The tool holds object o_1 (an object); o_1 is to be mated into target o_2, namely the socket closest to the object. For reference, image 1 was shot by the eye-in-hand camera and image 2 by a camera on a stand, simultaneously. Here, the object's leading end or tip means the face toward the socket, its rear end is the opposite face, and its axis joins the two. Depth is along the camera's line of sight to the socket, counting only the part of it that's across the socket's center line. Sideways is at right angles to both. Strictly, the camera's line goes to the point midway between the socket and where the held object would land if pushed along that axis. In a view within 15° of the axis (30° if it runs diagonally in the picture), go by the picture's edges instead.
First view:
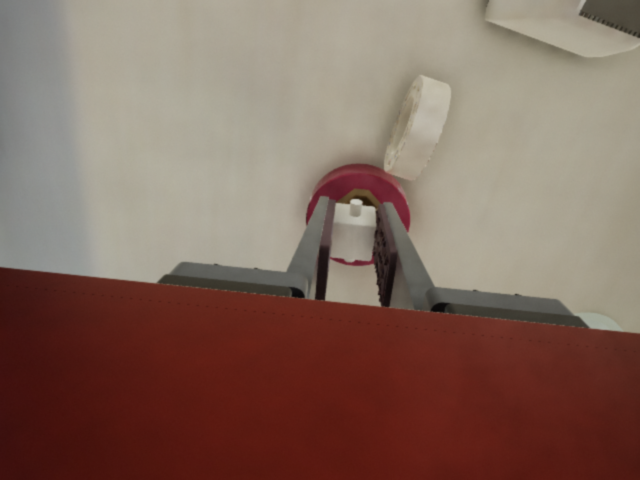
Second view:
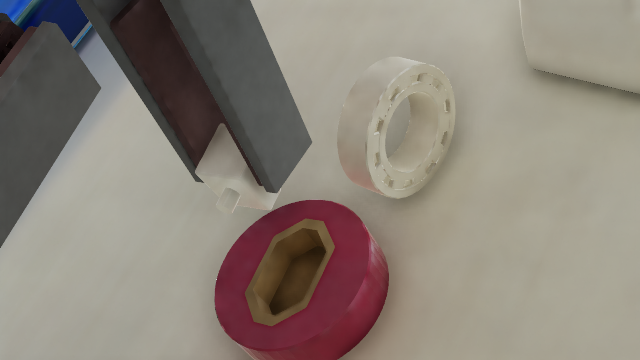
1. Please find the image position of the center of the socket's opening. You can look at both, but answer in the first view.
(357, 222)

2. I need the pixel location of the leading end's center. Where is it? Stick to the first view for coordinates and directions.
(353, 221)

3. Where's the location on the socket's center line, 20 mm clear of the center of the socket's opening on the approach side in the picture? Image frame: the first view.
(357, 242)

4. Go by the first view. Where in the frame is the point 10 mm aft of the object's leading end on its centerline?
(352, 233)

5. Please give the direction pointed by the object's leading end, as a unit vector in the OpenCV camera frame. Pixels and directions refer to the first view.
[0.09, -0.54, 0.84]

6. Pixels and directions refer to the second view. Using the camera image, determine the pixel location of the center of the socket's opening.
(289, 270)

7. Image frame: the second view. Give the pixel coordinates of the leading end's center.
(260, 183)

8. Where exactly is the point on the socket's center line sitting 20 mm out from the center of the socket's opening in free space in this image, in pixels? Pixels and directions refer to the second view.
(257, 233)

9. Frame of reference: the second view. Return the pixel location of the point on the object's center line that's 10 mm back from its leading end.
(242, 163)

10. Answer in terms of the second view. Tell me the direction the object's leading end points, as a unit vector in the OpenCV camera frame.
[0.44, 0.53, 0.72]

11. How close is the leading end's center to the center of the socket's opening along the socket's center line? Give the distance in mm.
25.5 mm

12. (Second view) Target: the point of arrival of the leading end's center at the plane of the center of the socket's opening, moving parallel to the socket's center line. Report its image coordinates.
(299, 231)

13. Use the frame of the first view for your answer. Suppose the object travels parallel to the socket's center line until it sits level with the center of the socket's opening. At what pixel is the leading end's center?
(353, 197)

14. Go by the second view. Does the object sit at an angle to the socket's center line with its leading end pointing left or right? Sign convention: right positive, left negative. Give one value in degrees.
2.9

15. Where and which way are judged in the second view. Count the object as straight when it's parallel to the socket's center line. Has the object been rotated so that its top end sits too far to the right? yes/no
no

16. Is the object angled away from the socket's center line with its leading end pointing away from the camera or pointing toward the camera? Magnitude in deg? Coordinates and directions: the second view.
1.9 degrees away

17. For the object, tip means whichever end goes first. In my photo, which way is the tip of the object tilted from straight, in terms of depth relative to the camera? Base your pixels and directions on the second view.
Away from the camera

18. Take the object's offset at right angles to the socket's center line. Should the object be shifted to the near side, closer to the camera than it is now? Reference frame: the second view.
Yes

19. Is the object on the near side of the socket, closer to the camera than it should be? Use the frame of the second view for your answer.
No
